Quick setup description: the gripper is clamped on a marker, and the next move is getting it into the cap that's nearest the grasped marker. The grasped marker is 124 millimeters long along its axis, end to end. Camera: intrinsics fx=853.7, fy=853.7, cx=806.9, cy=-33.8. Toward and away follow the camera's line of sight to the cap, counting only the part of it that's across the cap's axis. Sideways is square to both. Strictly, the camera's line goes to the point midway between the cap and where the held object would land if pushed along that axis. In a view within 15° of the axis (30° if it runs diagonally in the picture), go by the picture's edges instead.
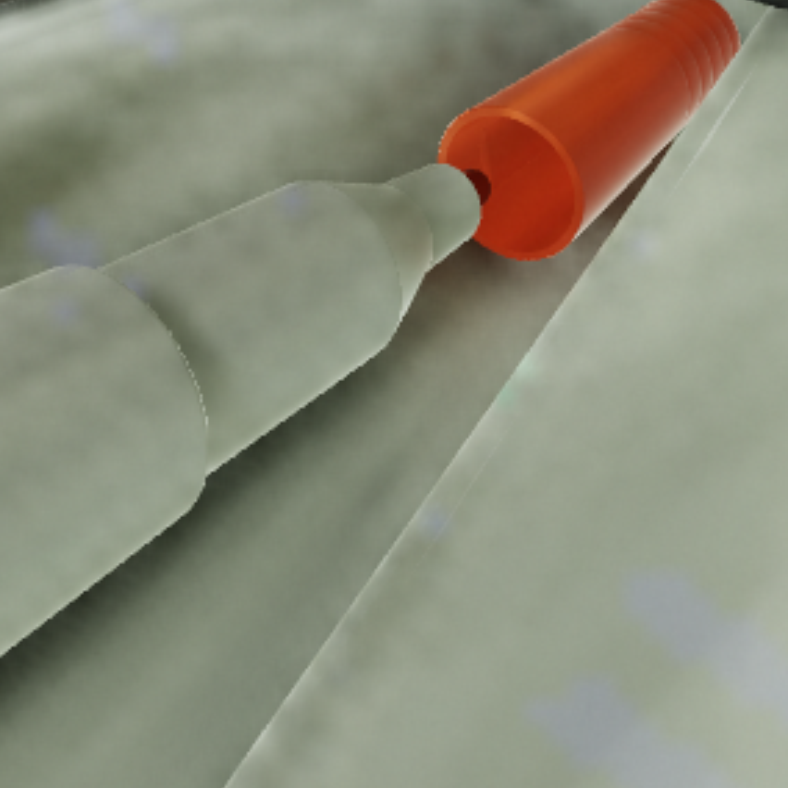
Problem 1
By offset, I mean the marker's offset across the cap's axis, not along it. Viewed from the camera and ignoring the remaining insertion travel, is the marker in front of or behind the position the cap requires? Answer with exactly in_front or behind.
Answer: in_front
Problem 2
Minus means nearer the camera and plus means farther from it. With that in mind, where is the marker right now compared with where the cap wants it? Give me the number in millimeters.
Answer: -1.2 mm
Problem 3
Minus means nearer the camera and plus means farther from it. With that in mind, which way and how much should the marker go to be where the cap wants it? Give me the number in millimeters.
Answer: +1.2 mm
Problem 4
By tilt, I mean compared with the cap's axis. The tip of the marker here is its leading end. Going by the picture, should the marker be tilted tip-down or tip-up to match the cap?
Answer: tip-up
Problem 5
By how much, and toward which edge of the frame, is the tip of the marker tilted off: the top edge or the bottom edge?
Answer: 5.6° toward the bottom edge
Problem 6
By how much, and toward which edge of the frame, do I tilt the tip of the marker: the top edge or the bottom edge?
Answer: 5.6° toward the top edge
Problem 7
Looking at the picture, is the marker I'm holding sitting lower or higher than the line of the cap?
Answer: higher
